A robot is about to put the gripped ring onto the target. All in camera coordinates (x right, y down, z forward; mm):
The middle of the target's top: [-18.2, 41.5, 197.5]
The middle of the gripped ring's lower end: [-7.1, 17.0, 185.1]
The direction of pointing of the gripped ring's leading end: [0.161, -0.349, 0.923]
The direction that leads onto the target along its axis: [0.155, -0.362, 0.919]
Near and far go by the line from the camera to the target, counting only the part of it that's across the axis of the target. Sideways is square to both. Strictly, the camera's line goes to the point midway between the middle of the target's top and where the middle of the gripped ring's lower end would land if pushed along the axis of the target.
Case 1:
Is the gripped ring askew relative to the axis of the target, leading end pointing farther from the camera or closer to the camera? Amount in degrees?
0.5° farther
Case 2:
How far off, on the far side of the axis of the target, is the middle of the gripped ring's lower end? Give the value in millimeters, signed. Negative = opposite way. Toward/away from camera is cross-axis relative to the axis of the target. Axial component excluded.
-30
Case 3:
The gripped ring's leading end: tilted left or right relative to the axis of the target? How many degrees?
0.6° right
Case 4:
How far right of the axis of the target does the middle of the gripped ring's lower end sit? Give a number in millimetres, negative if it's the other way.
1
